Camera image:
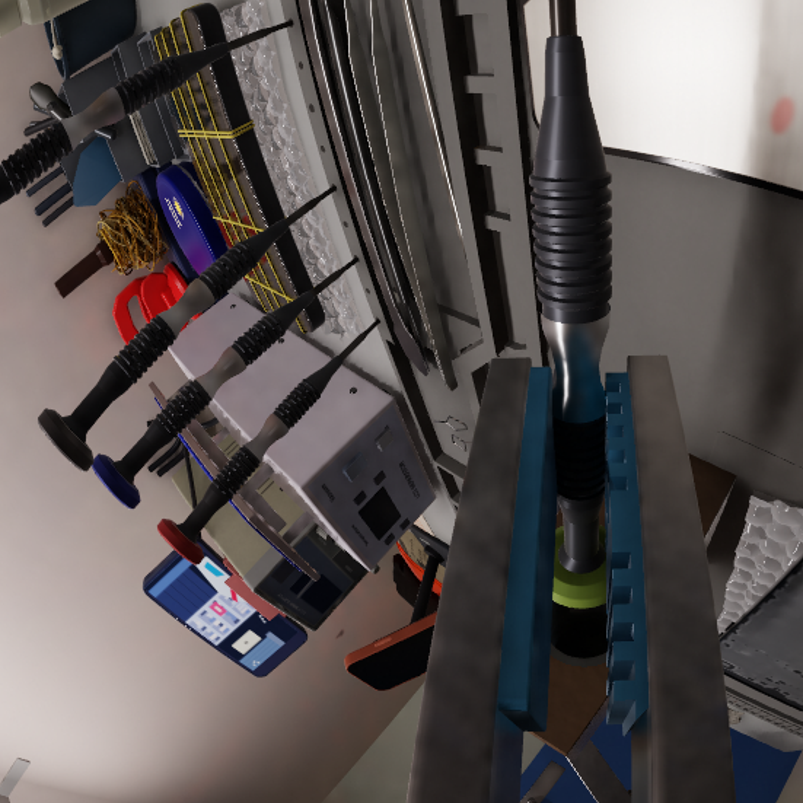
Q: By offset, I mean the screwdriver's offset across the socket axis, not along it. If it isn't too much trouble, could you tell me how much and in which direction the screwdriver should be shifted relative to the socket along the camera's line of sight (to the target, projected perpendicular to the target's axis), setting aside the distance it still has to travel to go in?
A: 3.6 mm toward the camera
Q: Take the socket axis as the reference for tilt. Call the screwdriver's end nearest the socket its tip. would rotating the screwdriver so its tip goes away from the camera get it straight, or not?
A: yes
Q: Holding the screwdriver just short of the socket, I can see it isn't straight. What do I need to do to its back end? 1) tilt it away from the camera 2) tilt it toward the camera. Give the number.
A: 2
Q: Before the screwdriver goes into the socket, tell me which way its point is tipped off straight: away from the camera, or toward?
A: Toward
